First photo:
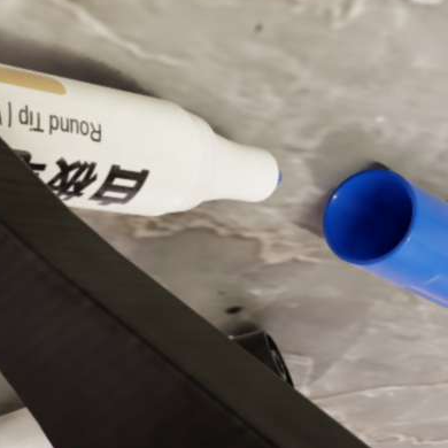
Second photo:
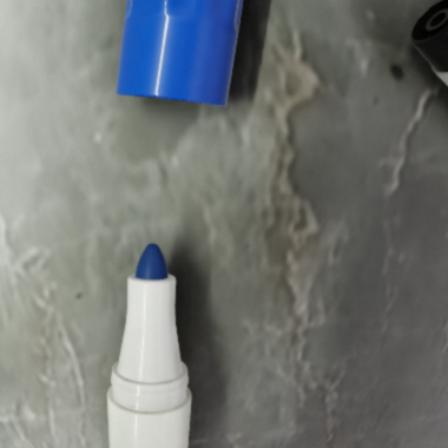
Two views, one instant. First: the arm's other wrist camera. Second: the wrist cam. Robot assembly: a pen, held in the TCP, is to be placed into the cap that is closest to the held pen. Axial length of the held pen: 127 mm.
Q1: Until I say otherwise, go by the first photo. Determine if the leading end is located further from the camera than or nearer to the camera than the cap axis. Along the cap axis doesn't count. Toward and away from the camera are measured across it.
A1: nearer

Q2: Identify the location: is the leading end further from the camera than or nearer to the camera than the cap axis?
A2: nearer

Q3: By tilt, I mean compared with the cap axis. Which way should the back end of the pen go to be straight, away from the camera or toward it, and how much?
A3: Away from the camera, 8 degrees.

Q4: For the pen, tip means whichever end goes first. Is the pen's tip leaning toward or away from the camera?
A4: It's leaning away from the camera.

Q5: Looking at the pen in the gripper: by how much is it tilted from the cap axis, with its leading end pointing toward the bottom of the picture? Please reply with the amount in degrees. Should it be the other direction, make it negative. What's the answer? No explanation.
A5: -11

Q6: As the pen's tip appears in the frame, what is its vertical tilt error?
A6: Tip tilted up

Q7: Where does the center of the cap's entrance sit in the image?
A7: (367, 215)

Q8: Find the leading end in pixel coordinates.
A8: (279, 179)

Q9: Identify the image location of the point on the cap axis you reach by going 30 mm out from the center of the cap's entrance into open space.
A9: (223, 141)

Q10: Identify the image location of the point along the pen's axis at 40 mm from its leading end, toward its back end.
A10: (51, 140)

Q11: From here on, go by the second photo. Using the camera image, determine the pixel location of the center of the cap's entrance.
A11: (171, 99)

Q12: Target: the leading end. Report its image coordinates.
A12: (152, 243)

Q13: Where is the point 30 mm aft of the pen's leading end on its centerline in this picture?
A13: (148, 424)

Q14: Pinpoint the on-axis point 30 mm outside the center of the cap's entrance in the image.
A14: (147, 296)

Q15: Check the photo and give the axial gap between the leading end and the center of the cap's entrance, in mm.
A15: 20 mm

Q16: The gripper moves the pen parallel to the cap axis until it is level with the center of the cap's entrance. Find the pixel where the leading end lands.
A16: (170, 98)

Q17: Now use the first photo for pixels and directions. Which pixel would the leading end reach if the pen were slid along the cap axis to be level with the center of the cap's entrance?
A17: (373, 227)
